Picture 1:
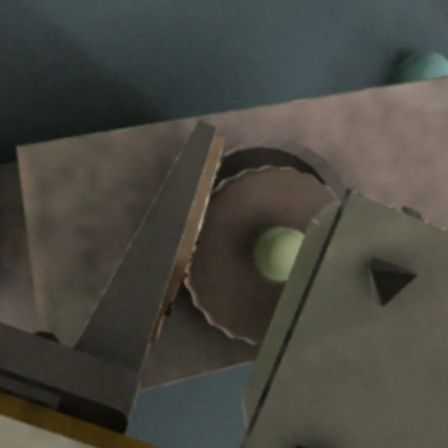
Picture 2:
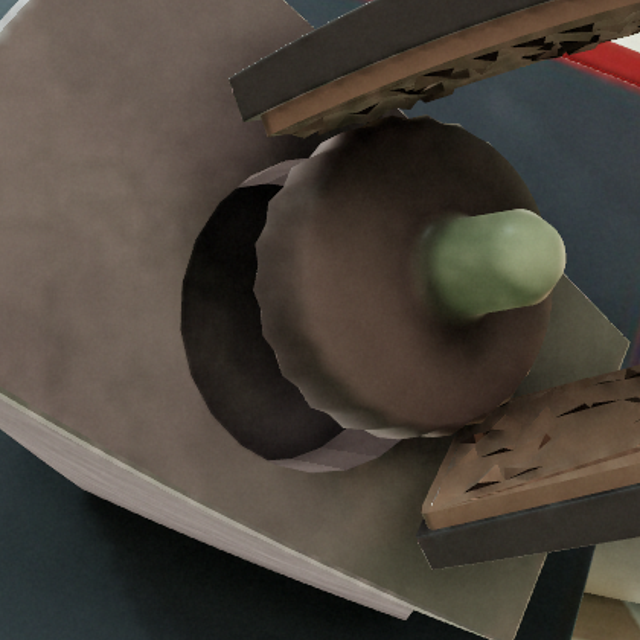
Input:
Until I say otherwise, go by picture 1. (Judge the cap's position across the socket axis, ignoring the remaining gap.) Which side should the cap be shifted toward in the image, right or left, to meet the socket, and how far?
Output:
Right, 1.6 mm

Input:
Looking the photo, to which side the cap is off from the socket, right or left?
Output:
Left

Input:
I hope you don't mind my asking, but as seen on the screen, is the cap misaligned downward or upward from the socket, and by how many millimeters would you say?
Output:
Downward, 6.4 mm

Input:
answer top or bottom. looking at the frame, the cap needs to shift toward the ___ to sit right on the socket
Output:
top
